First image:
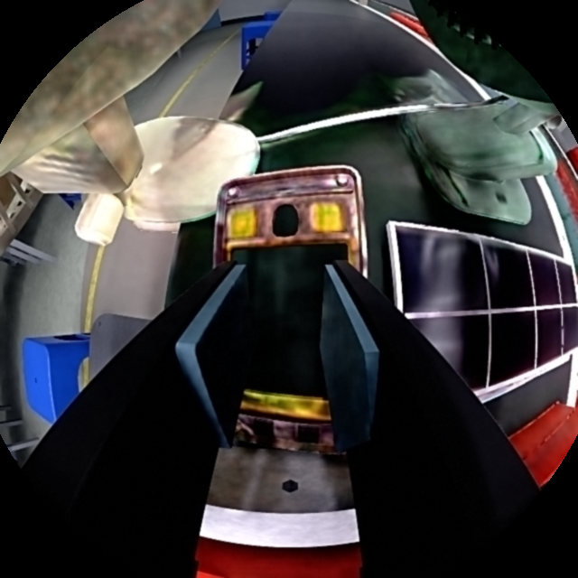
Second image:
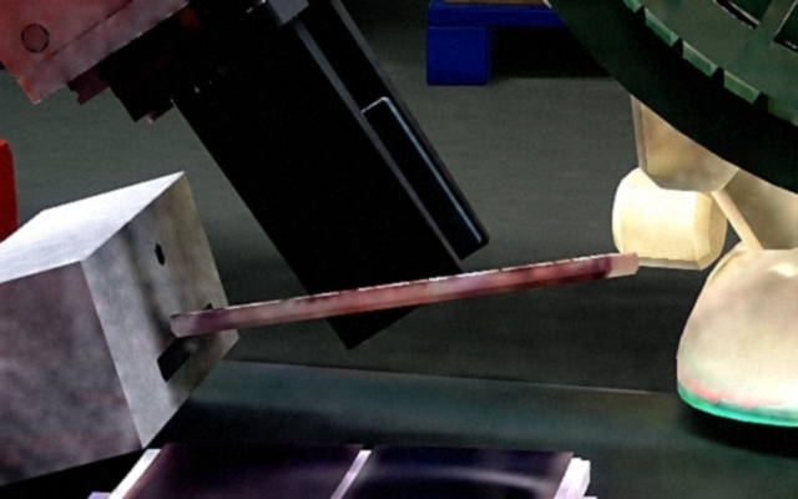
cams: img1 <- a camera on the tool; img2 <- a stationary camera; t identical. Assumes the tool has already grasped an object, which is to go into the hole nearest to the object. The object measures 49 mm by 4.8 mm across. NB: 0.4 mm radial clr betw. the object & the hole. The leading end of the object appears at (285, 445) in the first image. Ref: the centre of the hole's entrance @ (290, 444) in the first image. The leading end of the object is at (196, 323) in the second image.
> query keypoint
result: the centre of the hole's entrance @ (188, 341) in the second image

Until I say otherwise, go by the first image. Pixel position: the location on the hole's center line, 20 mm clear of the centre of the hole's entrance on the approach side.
(290, 404)
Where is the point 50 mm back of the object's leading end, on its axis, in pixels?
(284, 310)
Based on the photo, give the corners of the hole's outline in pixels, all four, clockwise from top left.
(228, 436), (353, 436), (356, 445), (225, 445)
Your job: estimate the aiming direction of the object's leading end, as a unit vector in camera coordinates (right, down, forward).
[0.00, 1.00, -0.01]
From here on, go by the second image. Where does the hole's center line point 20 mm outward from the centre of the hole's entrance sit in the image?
(273, 318)
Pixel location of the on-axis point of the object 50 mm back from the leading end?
(417, 292)
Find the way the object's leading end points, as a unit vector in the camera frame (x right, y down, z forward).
[-0.97, 0.14, 0.22]
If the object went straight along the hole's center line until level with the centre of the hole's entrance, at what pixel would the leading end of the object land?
(186, 326)
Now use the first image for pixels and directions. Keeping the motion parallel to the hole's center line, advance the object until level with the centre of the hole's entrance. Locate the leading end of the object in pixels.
(285, 450)
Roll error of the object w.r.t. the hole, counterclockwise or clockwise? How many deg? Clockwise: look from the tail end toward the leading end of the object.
clockwise, 13 deg
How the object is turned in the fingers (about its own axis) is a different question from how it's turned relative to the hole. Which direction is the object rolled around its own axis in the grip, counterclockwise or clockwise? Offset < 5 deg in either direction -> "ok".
clockwise
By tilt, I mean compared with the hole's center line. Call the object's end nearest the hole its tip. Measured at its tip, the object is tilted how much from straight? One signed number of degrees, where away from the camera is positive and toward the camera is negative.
-7°
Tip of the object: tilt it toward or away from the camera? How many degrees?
Away, 7°
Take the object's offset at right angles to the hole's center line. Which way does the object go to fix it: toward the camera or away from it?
Away from the camera, 3.0 mm.
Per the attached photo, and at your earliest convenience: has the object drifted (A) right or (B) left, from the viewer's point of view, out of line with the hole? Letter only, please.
B
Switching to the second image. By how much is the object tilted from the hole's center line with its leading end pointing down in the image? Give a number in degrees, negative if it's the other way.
-7
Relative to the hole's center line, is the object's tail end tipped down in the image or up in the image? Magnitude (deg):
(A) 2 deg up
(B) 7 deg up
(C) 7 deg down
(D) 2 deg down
C
